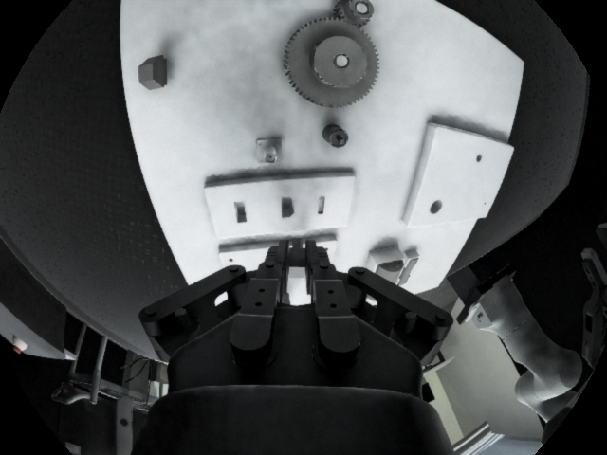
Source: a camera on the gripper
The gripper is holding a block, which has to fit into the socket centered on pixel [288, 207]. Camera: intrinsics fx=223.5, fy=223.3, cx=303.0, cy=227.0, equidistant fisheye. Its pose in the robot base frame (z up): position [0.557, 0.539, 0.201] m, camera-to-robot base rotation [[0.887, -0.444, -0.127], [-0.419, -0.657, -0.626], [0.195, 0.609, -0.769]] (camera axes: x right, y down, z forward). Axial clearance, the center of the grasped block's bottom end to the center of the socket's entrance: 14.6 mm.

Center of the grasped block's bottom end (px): [297, 243]
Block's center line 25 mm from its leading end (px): [297, 271]
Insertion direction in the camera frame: [-0.19, -0.61, 0.77]
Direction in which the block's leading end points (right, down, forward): [0.01, -0.83, 0.57]
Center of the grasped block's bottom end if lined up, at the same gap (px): [290, 218]
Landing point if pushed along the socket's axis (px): [294, 231]
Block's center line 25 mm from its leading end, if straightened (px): [303, 265]
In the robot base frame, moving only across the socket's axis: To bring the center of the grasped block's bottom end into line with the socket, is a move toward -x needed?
No
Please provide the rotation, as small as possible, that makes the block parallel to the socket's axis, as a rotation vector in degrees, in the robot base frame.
[-11, 18, 0]
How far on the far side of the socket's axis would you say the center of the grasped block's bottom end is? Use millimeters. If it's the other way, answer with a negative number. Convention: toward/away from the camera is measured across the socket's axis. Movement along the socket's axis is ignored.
+25.9
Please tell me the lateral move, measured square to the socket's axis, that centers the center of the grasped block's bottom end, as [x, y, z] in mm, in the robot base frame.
[6.7, 25.1, 0.0]
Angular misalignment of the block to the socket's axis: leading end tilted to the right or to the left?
Right
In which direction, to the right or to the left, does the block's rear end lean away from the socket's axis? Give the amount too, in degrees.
Left, 14 degrees
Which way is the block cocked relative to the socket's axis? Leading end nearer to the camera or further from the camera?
Nearer
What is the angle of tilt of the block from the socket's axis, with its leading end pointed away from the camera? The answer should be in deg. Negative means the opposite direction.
-15
